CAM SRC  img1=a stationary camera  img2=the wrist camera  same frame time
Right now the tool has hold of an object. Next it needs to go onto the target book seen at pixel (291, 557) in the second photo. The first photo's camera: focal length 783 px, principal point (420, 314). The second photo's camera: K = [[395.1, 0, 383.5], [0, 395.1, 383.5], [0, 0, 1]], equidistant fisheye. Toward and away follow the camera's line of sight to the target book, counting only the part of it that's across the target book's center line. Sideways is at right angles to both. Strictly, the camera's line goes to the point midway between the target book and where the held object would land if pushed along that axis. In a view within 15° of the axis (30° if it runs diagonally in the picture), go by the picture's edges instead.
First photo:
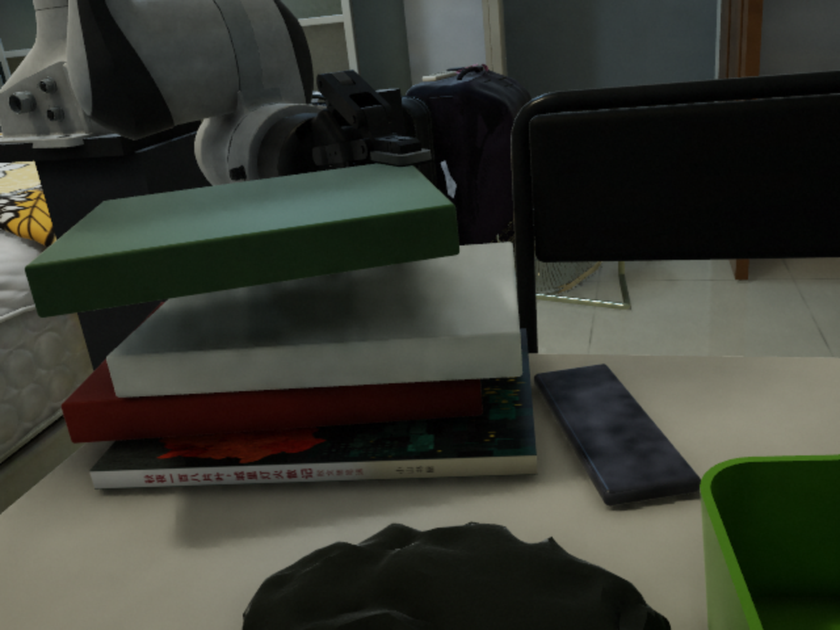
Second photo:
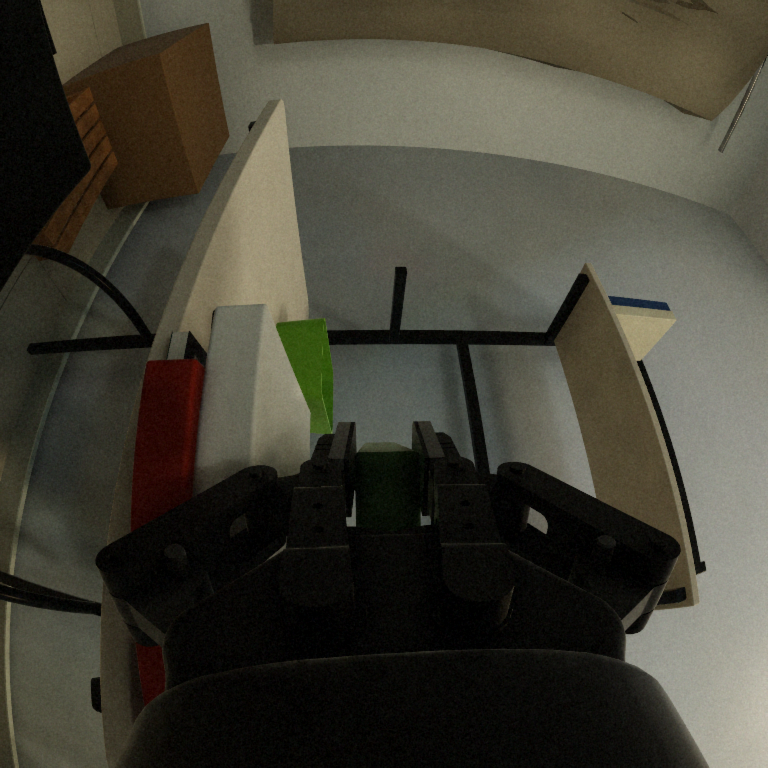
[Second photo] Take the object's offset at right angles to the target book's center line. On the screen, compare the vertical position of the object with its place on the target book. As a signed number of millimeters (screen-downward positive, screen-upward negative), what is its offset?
+25.0 mm
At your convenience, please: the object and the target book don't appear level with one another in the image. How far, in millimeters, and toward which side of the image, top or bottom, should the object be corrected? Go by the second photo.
Toward the top, 25.0 mm
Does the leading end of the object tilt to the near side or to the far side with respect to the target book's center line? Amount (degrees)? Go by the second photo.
far side, 1 degree
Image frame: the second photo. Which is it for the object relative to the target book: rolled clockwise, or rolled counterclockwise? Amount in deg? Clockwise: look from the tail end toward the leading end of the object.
counterclockwise, 14 degrees
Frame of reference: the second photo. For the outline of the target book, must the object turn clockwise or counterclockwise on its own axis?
clockwise
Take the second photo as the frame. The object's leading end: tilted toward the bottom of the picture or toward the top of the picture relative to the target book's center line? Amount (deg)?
up, 1 degree
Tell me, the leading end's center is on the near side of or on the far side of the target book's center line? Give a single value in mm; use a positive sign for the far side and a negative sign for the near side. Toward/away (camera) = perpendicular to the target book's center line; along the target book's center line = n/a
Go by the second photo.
+27.4
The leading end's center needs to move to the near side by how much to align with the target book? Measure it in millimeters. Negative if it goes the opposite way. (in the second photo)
+27.4
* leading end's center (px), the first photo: (261, 246)
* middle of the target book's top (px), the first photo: (334, 291)
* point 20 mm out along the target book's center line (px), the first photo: (328, 257)
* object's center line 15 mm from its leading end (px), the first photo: (256, 217)
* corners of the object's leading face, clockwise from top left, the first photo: (112, 239), (412, 196), (460, 255), (37, 319)
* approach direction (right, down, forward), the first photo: [0.10, 0.93, 0.37]
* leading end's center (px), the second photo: (364, 603)
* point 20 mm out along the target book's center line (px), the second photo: (330, 557)
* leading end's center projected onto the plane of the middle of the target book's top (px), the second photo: (300, 603)
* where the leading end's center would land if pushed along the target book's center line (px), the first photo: (273, 310)
